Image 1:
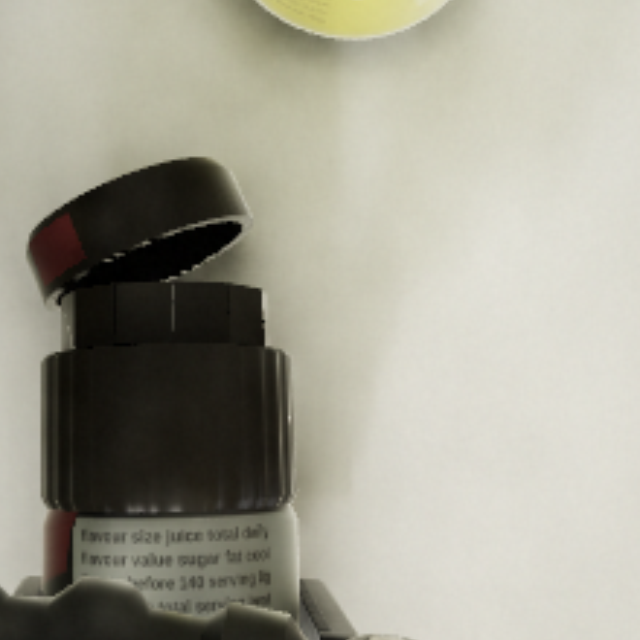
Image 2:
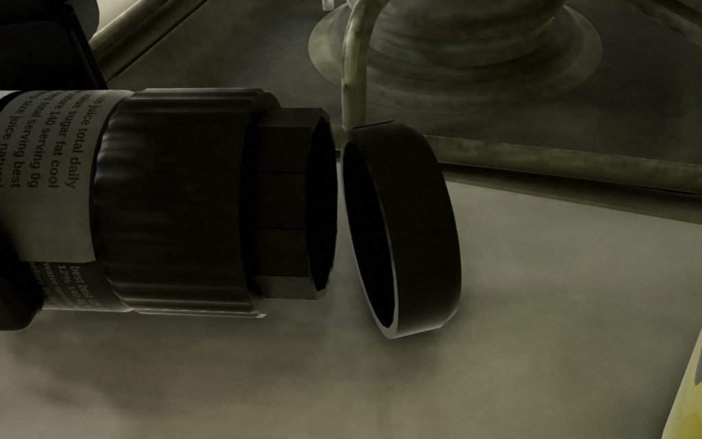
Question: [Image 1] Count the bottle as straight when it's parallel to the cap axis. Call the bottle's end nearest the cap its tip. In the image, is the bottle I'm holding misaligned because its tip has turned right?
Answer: Yes
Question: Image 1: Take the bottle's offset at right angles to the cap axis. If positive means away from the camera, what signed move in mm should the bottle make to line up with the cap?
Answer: +9.4 mm
